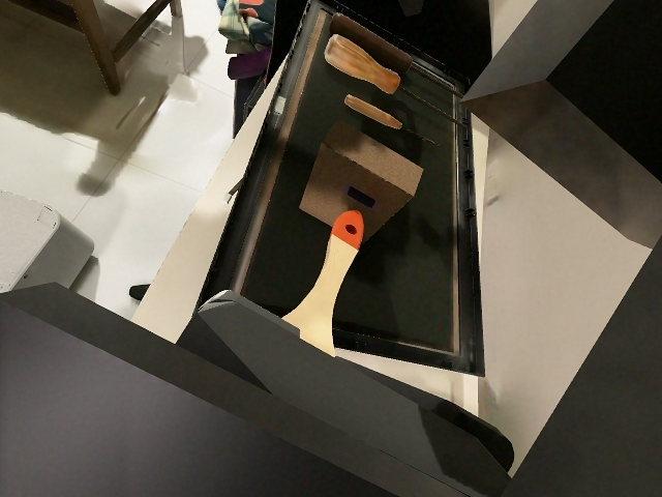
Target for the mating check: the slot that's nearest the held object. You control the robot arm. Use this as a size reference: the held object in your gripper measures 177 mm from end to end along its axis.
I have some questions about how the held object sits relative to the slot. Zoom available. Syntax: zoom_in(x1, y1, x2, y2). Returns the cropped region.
zoom_in(290, 160, 430, 300)
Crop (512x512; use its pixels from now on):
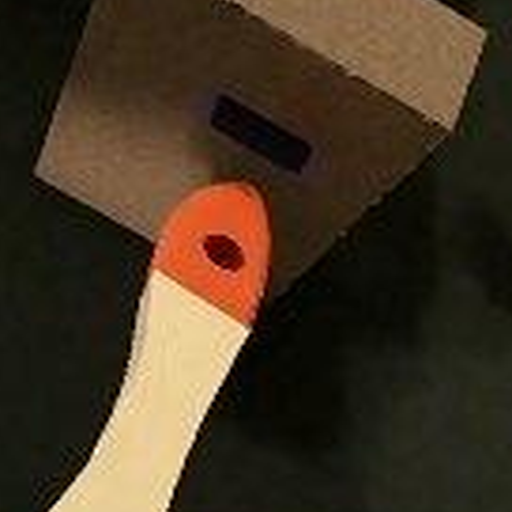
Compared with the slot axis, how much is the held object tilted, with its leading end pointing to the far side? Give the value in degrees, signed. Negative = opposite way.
13.1
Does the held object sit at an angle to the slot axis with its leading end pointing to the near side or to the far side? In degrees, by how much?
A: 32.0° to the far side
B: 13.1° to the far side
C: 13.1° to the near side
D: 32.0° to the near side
B
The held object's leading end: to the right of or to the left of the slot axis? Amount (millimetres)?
right, 2.6 mm
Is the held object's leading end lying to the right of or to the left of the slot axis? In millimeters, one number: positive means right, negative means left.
2.6
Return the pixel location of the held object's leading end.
(245, 195)
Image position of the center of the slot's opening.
(259, 135)
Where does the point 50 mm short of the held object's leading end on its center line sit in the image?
(160, 368)
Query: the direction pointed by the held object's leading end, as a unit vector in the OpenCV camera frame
[0.36, -0.69, 0.63]
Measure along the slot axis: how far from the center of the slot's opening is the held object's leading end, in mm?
16.0 mm
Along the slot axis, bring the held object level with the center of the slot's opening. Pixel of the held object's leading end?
(271, 139)
